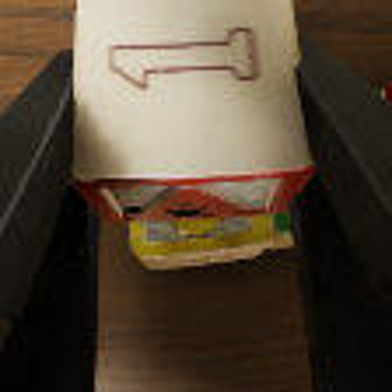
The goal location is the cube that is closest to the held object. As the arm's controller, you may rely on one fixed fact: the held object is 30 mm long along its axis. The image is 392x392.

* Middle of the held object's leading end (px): [191, 134]
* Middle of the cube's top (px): [195, 184]
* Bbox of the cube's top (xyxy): [119, 109, 277, 260]
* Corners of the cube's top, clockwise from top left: [119, 126], [254, 109], [277, 241], [131, 260]
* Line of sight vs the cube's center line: 12.1°
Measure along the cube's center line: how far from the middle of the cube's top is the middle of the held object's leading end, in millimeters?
Unclear when looking along the axis: probably 21 to 36 mm. A look from the side would settle it.
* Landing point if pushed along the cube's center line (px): [194, 176]
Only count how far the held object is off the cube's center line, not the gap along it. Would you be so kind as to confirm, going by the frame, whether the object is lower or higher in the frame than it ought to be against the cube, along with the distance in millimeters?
Higher, 1.6 mm
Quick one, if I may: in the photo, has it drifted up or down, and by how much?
Up, 1.6 mm
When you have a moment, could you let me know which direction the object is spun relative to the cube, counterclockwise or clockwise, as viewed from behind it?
Clockwise
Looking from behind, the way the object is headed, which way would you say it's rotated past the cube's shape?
Clockwise.
